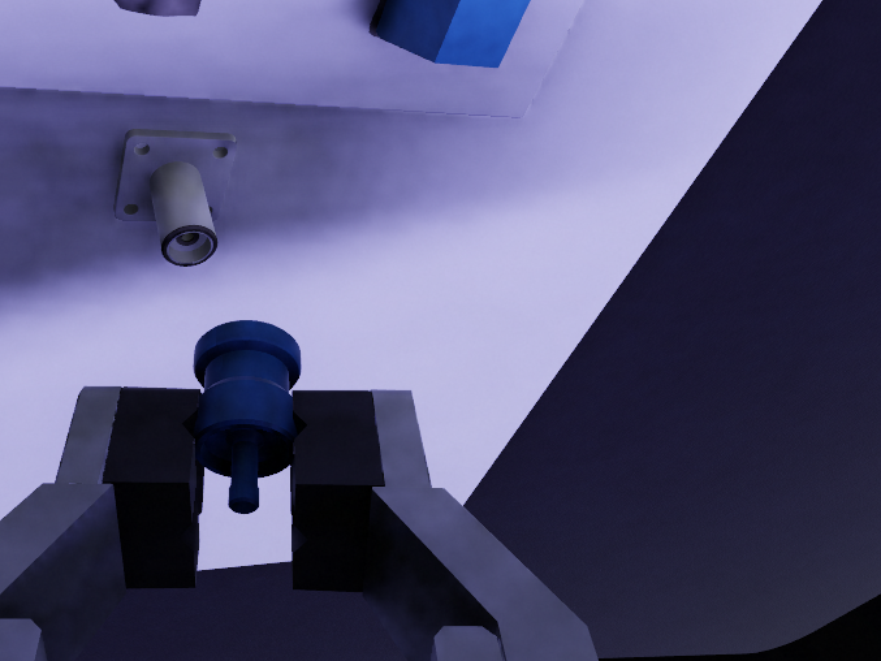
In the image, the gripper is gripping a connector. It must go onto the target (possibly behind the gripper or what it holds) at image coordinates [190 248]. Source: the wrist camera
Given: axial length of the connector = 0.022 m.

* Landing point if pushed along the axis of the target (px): (217, 236)
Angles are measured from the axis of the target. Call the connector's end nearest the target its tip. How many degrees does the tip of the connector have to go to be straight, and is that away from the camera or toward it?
2°, toward the camera
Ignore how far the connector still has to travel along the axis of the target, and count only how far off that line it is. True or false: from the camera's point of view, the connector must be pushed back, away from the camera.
True
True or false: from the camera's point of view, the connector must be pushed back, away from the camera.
True
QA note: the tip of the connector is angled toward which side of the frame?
Right
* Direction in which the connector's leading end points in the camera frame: [0.02, -0.69, 0.72]
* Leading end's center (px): (247, 352)
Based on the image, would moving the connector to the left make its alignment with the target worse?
No
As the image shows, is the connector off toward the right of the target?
Yes
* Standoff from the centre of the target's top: 21.5 mm
